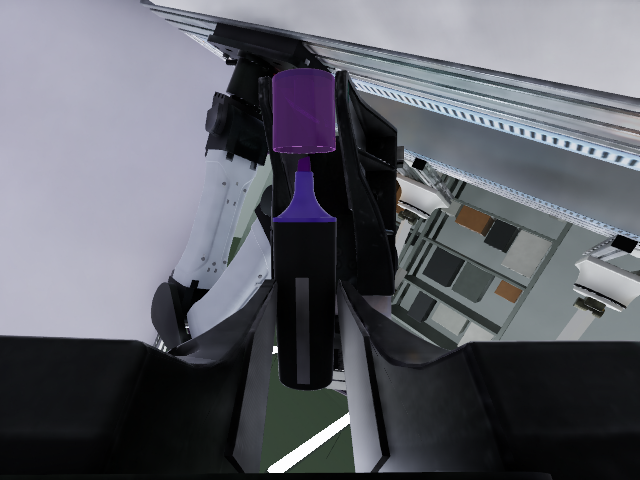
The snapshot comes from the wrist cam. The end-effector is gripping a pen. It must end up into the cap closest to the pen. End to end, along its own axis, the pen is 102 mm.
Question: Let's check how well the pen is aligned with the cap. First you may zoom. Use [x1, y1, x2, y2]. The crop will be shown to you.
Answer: [250, 130, 360, 240]
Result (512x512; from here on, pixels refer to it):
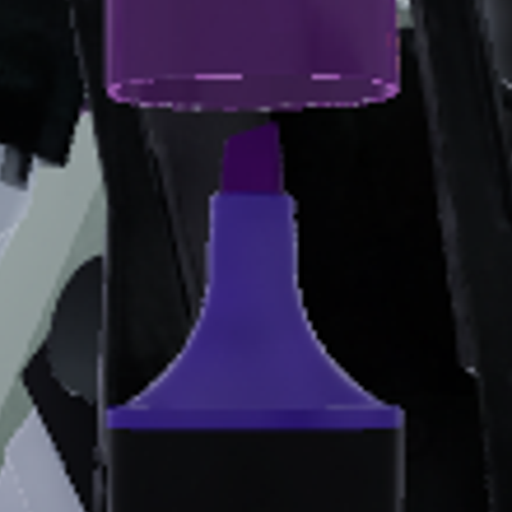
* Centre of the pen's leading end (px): (252, 123)
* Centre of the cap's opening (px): (253, 92)
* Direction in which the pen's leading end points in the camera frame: [0.00, -1.00, -0.09]
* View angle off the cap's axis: 79 degrees
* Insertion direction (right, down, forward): [-0.01, -1.00, -0.08]
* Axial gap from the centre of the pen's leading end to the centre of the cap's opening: 0.0030 m
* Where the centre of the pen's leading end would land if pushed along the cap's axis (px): (252, 89)
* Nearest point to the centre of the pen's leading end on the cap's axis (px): (253, 126)
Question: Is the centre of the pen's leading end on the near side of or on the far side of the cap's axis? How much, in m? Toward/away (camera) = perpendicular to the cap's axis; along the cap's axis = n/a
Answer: Unclear from this view: probably between 0.0030 m to the near side and 0.0070 m to the far side. I'd look again from closer, or from another side.
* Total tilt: 1 degree
